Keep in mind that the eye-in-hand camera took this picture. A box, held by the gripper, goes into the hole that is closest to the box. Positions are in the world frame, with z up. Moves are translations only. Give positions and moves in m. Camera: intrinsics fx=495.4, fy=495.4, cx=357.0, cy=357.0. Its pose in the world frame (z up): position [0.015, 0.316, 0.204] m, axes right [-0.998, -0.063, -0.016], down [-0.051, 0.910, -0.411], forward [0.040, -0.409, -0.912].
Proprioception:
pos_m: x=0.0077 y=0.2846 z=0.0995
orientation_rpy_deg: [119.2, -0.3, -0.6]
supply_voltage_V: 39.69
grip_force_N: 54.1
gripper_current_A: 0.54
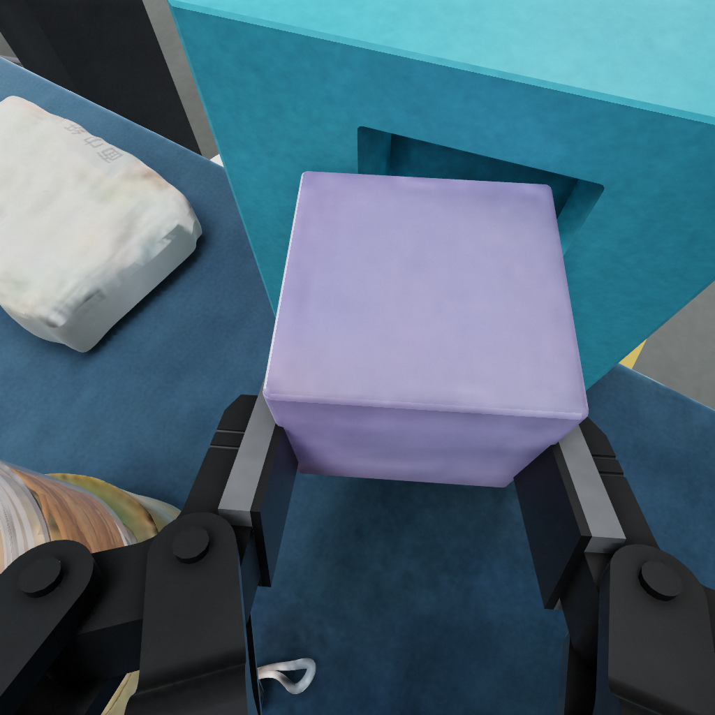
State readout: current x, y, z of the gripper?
x=0.0077 y=0.2846 z=0.0995
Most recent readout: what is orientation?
[119.2, -0.3, -0.6]
